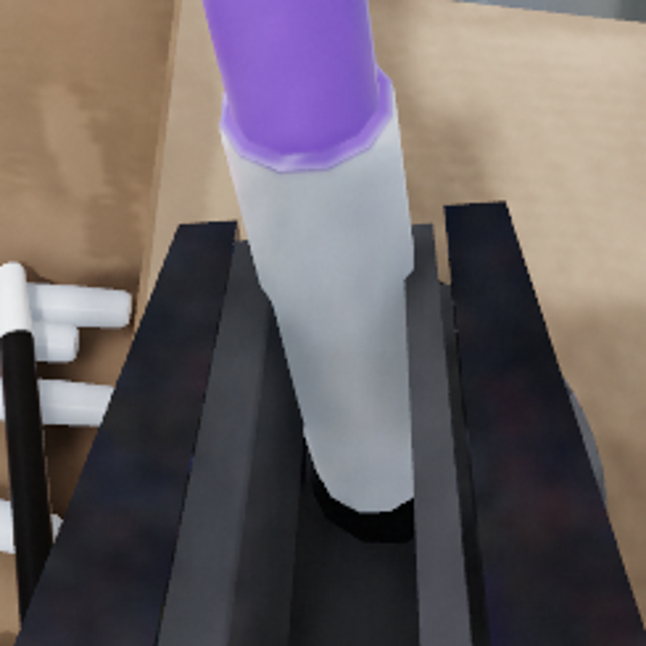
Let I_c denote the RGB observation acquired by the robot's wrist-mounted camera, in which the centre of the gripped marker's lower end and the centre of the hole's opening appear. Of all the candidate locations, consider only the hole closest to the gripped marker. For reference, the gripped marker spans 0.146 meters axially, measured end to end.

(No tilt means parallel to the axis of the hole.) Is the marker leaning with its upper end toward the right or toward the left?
Its upper end is leaning toward the left.
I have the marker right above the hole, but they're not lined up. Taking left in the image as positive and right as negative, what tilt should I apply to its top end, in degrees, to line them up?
-12°
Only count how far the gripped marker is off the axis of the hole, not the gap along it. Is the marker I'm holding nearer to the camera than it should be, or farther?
It's nearer than it should be.
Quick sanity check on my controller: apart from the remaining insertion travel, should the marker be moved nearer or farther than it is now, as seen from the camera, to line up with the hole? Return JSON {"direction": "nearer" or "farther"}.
{"direction": "farther"}
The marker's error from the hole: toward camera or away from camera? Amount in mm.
Toward camera, 1 mm.
